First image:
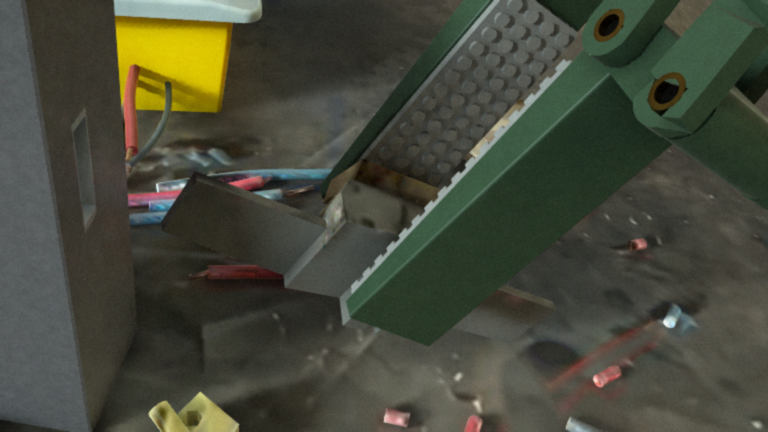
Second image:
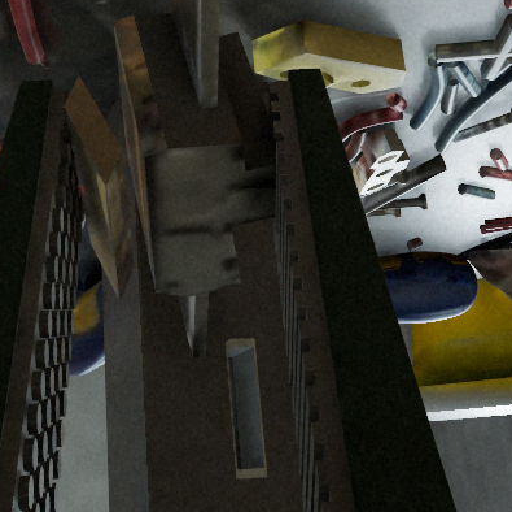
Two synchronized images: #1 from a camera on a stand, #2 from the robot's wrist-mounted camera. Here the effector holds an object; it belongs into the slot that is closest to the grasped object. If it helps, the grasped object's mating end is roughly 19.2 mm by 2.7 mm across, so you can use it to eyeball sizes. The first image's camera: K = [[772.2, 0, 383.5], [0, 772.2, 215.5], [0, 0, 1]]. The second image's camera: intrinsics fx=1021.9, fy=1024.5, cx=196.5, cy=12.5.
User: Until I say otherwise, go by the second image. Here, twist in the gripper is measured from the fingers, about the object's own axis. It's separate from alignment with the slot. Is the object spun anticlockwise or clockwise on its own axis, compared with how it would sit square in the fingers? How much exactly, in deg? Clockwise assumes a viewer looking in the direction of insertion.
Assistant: anticlockwise, 11°

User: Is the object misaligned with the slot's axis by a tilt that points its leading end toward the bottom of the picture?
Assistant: yes

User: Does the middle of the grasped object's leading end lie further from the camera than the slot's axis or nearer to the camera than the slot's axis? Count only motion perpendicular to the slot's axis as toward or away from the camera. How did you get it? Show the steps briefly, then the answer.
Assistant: The second image: leading end at (188, 312), slot at (245, 406)
The first image: leading end at (176, 201), slot at (85, 172)
Let g be the gap along the axis, d the offset away from the second image's camera, and s the offset downward in the second image
s ≈ -19.7 mm
In the second image it looks -5.0 mm out along the axis: 0.32 g + 0.94 d + 0.14 s = -5.0
In the first image it looks 18.5 mm out along the axis: 0.95 g - 0.14 d - 0.29 s = 18.5
Solving: g = 12.5 mm, d = -6.6 mm
Answer: nearer

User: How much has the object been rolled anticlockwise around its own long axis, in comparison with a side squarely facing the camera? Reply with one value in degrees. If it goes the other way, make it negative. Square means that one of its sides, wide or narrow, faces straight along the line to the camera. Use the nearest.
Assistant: 11

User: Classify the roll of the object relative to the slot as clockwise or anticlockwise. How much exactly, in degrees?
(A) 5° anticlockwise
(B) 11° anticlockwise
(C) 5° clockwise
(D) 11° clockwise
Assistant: A

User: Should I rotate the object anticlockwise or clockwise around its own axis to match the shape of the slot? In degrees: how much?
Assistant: clockwise, 5°

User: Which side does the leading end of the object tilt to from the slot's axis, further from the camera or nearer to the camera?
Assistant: further

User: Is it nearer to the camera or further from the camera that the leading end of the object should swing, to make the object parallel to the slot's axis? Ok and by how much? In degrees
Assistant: nearer, 4°
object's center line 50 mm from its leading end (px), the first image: (376, 268)
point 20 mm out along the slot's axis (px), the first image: (194, 193)
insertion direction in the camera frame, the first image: [-0.98, -0.18, -0.04]
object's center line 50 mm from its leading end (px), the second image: (184, 127)
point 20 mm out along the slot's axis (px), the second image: (280, 394)
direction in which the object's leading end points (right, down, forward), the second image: [0.01, 0.75, 0.66]
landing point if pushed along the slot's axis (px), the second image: (171, 324)
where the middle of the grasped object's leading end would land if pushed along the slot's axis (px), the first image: (116, 190)

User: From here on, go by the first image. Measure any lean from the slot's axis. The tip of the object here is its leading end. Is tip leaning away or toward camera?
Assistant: toward

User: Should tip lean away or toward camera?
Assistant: away
